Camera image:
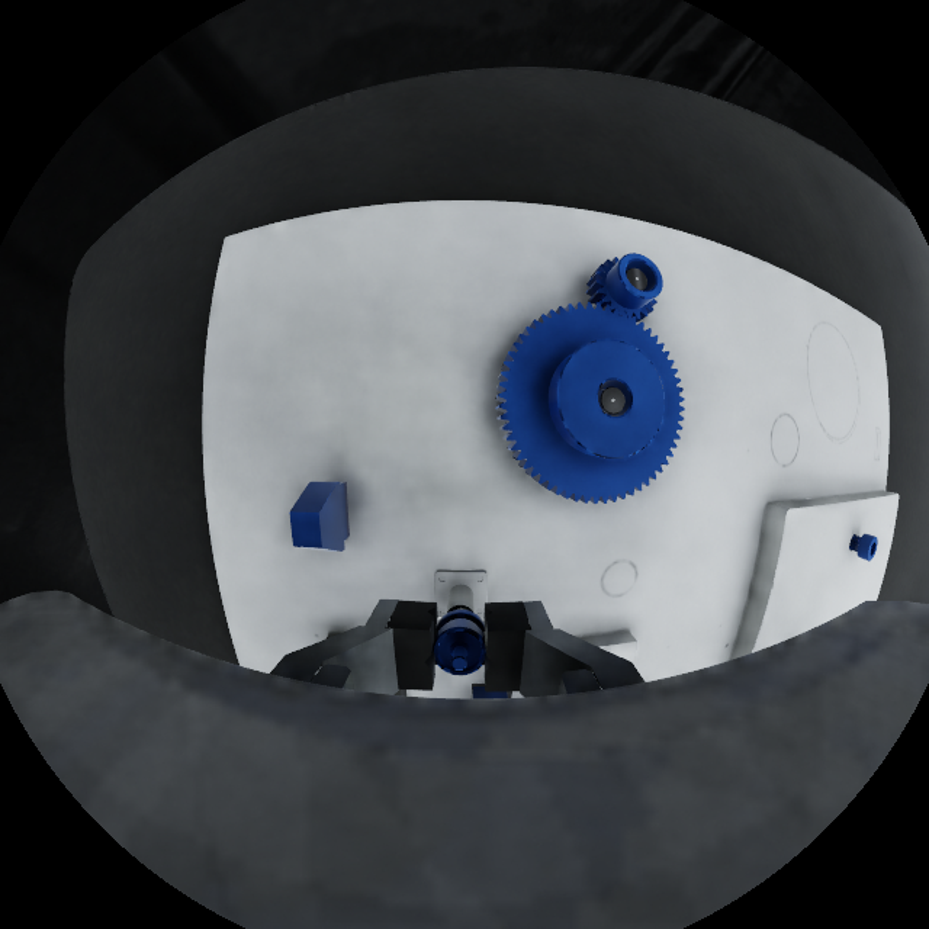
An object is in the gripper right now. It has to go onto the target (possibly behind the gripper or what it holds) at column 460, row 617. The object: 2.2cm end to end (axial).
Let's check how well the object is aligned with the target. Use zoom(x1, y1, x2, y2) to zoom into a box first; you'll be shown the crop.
zoom(380, 600, 530, 750)
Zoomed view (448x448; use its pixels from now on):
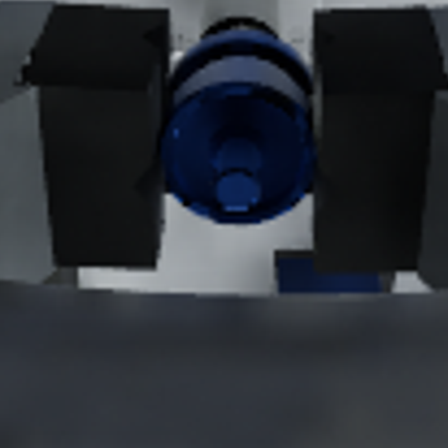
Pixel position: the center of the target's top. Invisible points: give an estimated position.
(240, 54)
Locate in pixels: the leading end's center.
(241, 98)
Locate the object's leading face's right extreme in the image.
(318, 100)
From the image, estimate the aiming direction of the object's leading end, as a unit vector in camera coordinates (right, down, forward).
[0.01, 0.14, 0.99]
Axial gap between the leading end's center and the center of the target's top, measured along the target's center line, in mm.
5.9 mm
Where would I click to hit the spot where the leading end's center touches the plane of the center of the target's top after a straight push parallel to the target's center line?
(242, 68)
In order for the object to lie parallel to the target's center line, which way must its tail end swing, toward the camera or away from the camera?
away
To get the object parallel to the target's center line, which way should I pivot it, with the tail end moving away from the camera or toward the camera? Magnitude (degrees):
away, 13 degrees
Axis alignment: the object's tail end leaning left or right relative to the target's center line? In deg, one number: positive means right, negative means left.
-1
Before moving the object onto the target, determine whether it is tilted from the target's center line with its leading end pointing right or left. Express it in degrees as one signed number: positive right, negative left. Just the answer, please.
1
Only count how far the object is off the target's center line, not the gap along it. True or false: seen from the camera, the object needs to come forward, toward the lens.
True
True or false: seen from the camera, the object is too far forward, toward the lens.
False
